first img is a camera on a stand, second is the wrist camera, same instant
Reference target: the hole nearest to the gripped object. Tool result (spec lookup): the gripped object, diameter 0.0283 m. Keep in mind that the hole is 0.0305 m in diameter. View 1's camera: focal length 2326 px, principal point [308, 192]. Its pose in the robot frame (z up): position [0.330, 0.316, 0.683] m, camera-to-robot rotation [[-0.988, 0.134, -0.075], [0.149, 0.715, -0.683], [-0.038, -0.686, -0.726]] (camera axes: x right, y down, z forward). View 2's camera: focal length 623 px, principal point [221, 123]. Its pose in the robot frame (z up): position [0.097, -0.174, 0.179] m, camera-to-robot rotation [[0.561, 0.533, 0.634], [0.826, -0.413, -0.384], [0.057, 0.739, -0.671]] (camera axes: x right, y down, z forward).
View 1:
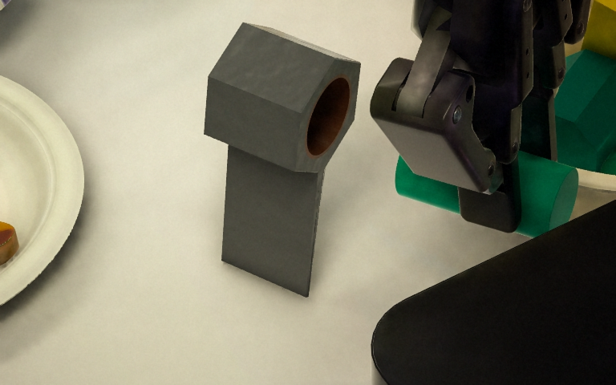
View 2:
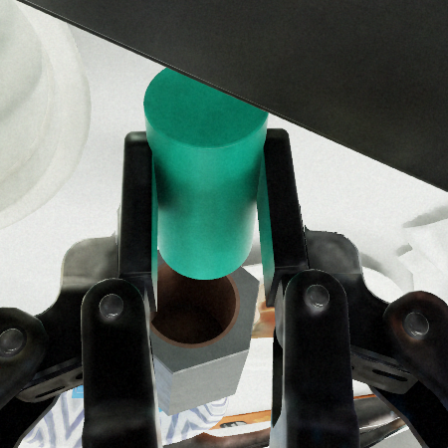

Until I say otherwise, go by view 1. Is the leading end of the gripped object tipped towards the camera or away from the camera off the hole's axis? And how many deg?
towards, 2°

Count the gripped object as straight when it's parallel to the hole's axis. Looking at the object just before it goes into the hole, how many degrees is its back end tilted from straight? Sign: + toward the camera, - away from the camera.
-2°

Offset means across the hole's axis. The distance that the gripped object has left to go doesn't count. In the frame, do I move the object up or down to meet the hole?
up

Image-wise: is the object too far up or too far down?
Too far down

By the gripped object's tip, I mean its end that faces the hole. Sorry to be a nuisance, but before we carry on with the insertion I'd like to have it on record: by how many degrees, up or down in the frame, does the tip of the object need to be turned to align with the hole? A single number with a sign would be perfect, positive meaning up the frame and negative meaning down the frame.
+4°

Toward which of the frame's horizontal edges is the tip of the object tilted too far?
Toward the bottom edge
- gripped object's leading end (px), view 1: [411, 158]
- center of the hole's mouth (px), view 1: [328, 116]
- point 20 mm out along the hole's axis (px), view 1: [375, 135]
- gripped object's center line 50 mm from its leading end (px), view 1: [539, 198]
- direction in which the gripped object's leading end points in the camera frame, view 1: [-0.89, -0.29, 0.36]
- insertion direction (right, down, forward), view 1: [-0.85, -0.36, 0.38]
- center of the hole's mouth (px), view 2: [190, 299]
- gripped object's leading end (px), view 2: [204, 236]
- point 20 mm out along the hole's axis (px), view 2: [194, 269]
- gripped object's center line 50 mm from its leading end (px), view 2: [206, 126]
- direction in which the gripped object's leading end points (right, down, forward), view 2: [-0.03, 0.65, 0.76]
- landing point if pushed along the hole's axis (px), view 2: [196, 294]
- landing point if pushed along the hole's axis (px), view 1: [325, 123]

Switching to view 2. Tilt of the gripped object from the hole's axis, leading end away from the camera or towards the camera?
away

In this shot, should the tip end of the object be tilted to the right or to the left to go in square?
It should be tilted to the left.
